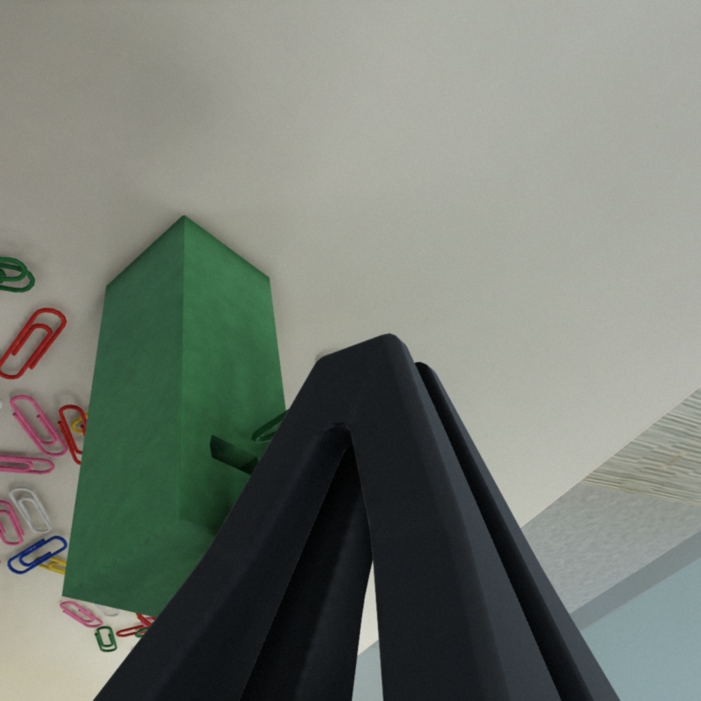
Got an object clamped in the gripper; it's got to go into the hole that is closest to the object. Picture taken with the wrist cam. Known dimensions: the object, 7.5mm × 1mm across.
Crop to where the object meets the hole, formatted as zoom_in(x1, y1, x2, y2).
zoom_in(210, 390, 330, 510)
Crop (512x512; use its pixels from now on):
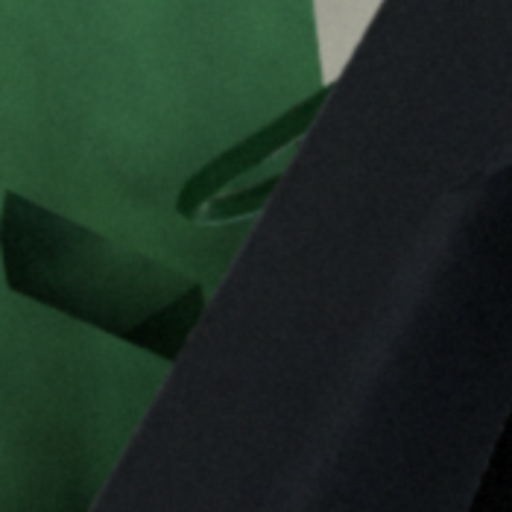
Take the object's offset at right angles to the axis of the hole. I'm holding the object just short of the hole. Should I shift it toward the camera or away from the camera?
I should shift it toward the camera.
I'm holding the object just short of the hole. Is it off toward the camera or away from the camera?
It's off away from the camera.
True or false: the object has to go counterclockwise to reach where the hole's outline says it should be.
False.
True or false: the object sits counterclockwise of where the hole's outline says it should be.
True.
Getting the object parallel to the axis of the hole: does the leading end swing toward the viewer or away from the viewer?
Away
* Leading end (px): (197, 217)
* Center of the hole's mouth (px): (108, 285)
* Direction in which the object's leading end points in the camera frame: [-0.78, 0.52, 0.34]
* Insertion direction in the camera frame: [-0.76, 0.53, 0.38]
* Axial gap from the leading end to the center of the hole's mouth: 3 mm
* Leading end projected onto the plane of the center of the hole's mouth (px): (152, 247)
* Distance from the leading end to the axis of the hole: 4 mm
